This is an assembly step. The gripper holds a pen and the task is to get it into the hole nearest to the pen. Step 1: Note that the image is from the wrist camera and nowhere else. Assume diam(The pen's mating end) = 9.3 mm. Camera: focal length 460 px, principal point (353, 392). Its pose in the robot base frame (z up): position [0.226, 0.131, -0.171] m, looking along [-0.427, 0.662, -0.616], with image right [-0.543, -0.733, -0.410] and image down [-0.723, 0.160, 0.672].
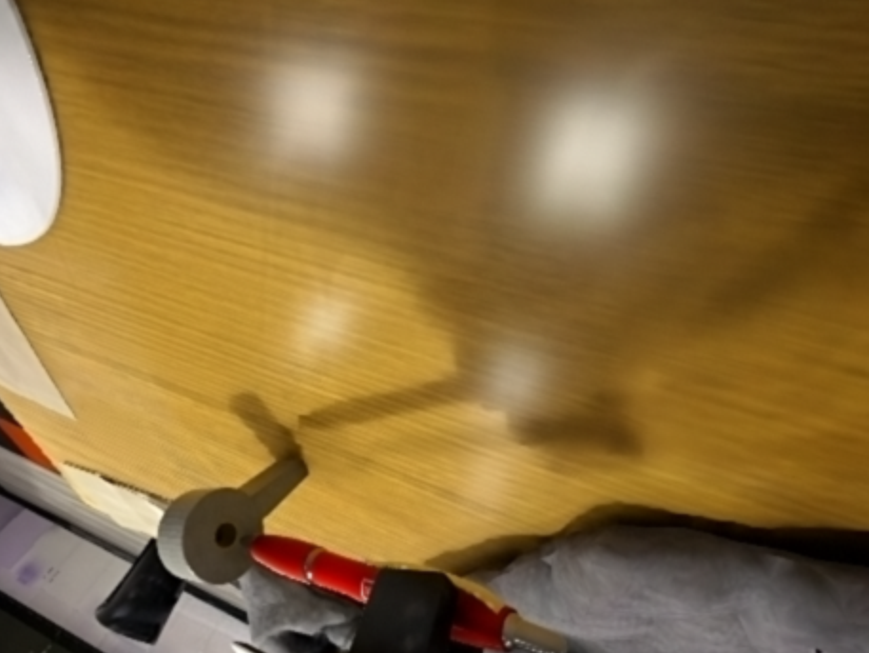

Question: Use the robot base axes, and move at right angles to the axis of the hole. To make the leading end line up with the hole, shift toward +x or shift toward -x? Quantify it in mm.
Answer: 2.3 mm +x

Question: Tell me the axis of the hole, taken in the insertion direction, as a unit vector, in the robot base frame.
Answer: [0.00, 1.00, 0.00]

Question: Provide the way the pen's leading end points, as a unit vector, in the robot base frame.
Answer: [0.01, 0.99, -0.13]

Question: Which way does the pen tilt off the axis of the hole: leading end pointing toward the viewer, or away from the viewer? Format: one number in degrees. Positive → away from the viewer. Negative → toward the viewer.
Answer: 3.3

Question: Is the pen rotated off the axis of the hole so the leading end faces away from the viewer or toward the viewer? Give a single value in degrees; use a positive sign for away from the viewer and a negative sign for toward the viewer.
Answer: 3.3

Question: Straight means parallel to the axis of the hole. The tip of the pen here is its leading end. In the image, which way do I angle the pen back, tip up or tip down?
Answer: Tip down

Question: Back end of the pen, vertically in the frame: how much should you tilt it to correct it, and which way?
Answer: 6.5°, up

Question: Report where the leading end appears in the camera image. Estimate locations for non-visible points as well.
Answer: (243, 540)

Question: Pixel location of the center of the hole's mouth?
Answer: (226, 535)

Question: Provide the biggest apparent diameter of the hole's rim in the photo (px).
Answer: 26

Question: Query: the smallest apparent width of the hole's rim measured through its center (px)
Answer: 21

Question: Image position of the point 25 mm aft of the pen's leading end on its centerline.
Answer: (275, 551)

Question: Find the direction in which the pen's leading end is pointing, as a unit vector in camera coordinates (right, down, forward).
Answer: [-0.68, 0.07, 0.73]

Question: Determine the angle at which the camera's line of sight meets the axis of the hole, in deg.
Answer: 32.4

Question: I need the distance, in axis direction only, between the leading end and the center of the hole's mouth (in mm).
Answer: 11.9

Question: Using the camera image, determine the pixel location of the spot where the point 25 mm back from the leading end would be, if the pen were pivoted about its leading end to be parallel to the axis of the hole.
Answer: (280, 544)
